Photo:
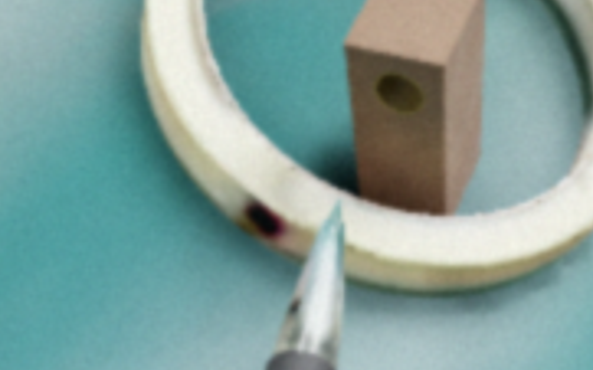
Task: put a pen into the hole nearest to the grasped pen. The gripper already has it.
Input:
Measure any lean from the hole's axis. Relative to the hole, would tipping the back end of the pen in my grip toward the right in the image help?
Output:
No

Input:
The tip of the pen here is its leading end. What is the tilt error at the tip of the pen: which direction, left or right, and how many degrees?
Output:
Left, 12.7°

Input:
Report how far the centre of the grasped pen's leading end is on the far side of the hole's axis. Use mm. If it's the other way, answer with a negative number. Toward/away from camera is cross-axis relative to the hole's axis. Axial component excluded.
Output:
-3

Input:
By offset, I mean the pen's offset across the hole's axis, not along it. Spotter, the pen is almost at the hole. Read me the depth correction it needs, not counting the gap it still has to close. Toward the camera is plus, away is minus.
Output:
-3 mm

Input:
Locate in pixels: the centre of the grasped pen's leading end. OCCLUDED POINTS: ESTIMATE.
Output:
(338, 200)

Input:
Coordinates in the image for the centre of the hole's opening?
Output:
(399, 93)

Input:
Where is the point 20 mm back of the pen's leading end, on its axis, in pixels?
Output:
(312, 325)

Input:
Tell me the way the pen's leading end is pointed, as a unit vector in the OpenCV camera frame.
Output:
[0.19, -0.89, 0.42]

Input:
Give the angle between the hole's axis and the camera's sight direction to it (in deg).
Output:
49.5°

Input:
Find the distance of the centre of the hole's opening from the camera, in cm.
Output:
17.1 cm

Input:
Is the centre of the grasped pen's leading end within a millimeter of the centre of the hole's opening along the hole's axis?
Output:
no

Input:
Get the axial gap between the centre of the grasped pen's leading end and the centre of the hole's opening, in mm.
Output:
24 mm

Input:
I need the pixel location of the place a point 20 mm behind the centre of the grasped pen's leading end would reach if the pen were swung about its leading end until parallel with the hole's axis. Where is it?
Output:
(280, 314)

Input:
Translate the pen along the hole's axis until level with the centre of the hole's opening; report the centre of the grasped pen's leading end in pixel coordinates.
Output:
(400, 81)
